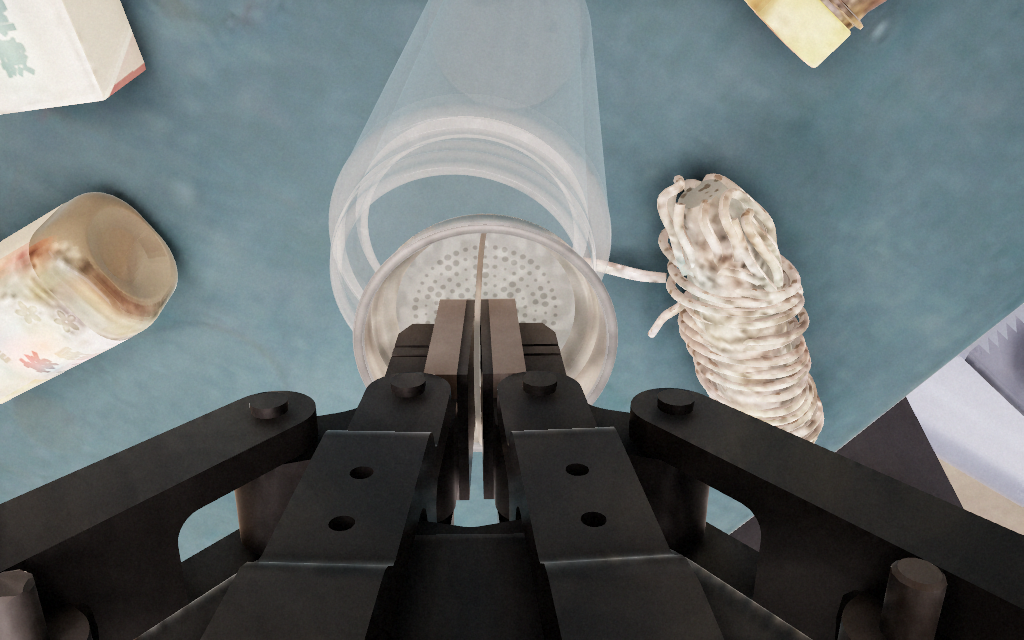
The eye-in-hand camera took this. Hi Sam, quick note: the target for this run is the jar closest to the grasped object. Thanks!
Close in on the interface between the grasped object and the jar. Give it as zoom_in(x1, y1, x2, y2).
zoom_in(190, 0, 800, 610)
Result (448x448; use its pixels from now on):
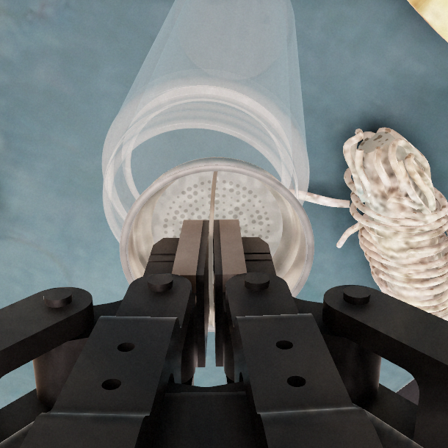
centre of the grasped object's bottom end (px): (217, 228)
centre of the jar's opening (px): (198, 210)
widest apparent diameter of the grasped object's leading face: 149 px
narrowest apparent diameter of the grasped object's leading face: 132 px
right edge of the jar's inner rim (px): (286, 224)
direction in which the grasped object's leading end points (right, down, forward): [-0.03, -0.47, 0.88]
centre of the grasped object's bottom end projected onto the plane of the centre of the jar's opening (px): (219, 212)
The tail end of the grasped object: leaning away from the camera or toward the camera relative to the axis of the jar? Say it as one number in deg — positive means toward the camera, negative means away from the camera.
8
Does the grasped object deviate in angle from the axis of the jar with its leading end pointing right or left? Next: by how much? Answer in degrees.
left, 4°
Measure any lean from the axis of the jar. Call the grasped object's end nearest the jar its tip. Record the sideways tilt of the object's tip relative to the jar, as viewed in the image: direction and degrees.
Left, 4°
